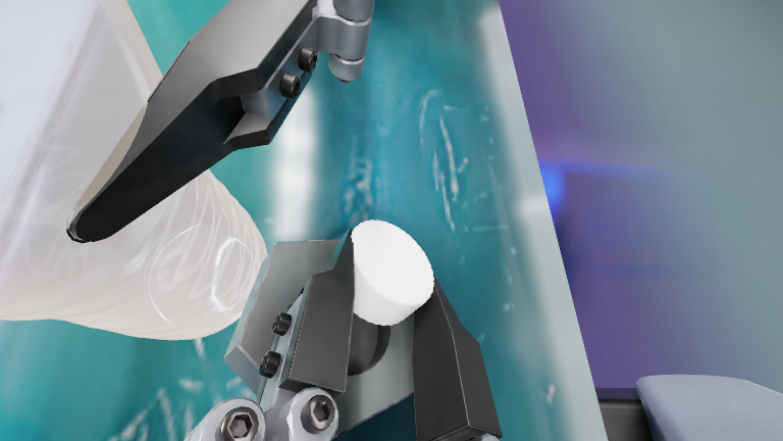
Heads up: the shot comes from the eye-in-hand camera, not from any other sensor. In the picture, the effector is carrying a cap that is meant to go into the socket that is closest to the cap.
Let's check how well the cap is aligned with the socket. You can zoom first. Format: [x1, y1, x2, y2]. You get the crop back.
[230, 200, 470, 440]
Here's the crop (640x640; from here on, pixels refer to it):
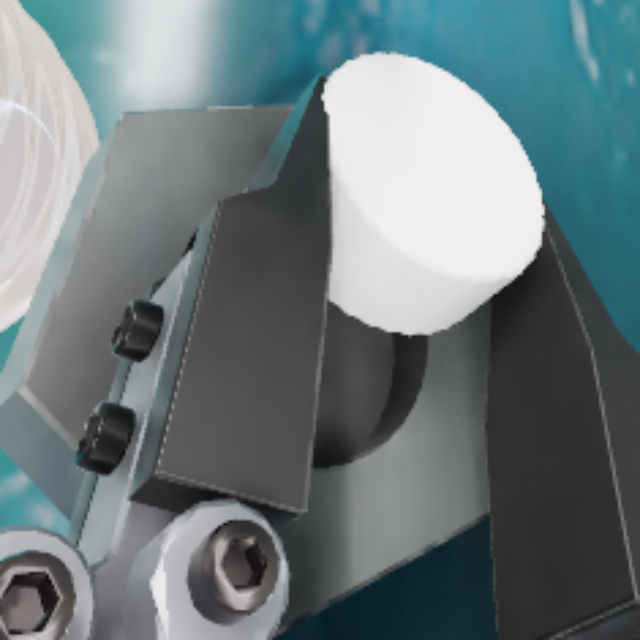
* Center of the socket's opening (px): [312, 312]
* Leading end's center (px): [381, 213]
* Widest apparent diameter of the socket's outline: 293 px
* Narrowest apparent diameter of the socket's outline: 245 px
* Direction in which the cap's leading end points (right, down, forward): [-0.57, 0.62, 0.53]
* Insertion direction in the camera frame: [-0.58, 0.52, 0.62]
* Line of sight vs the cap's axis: 48°
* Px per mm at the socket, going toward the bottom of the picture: 7.4
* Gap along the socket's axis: 8 mm
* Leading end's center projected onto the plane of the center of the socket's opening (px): [351, 236]
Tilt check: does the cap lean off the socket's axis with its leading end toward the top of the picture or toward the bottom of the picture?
Down
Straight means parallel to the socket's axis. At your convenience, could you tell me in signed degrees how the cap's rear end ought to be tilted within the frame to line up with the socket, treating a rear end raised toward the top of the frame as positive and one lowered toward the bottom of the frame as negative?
-6°
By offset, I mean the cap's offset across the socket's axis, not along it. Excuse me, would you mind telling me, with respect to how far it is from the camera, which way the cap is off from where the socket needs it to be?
Too far from the camera
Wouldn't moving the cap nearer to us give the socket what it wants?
Yes
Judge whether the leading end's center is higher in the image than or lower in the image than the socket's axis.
Higher
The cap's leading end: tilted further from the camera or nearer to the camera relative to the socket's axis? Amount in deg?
5° nearer
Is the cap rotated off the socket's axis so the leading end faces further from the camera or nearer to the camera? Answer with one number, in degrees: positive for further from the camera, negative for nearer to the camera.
-5
